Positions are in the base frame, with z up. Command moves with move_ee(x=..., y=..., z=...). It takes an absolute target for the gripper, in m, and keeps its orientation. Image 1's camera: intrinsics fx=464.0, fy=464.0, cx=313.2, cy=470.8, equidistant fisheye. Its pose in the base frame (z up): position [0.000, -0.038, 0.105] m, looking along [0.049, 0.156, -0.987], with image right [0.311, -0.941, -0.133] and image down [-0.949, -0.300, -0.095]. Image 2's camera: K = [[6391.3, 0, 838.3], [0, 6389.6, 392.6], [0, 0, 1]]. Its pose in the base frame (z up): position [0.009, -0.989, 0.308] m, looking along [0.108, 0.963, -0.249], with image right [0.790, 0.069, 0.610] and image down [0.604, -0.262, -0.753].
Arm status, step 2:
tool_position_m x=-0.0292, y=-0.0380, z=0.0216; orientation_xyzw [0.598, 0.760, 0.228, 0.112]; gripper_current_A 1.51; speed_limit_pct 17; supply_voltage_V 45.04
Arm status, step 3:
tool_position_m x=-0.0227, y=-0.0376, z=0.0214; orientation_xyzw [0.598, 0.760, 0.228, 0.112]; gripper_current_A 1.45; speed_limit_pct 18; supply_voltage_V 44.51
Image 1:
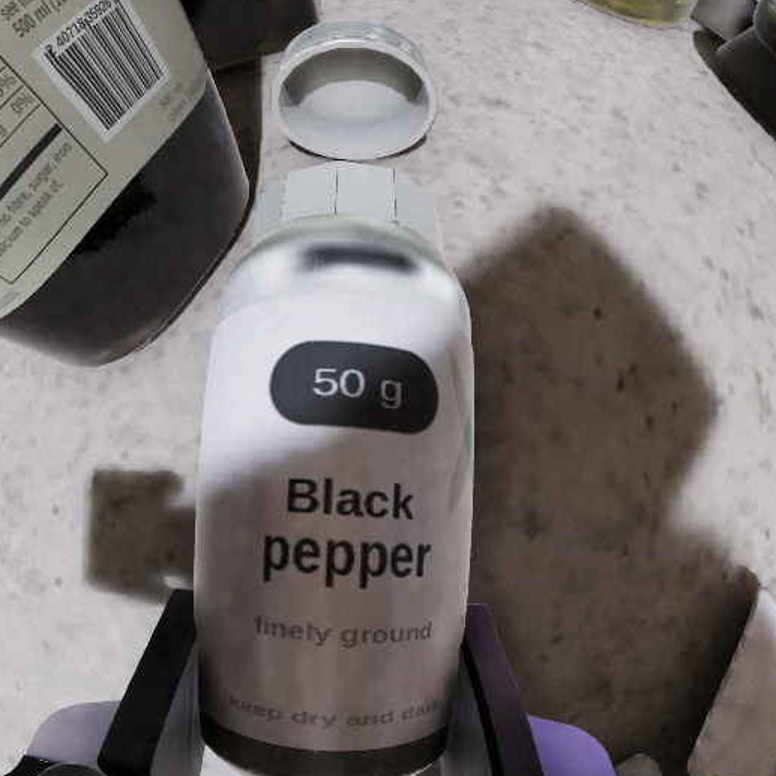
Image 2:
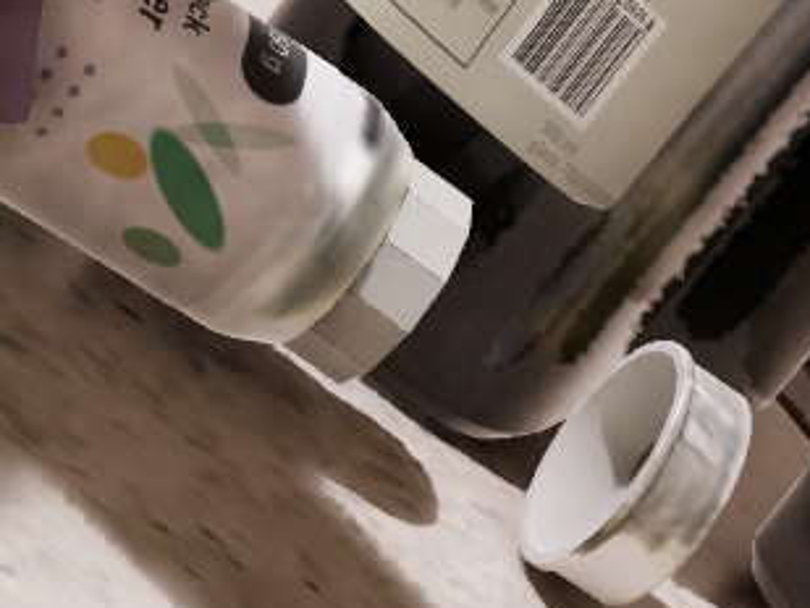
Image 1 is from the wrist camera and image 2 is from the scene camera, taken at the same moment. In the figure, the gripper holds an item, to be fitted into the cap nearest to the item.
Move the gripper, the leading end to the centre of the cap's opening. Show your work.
Now at x=-0.0227, y=-0.0376, z=0.0214
Move by x=0.0426, y=0.0111, z=-0.0045
x: -0.0227 + 0.0426 = 0.0199
y: -0.0376 + 0.0111 = -0.0265
z: 0.0214 - 0.0045 = 0.0169
Answer: move_ee(x=0.0199, y=-0.0265, z=0.0169)

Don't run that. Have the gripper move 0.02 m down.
move_ee(x=-0.0227, y=-0.0376, z=0.0014)

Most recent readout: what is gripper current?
1.45 A
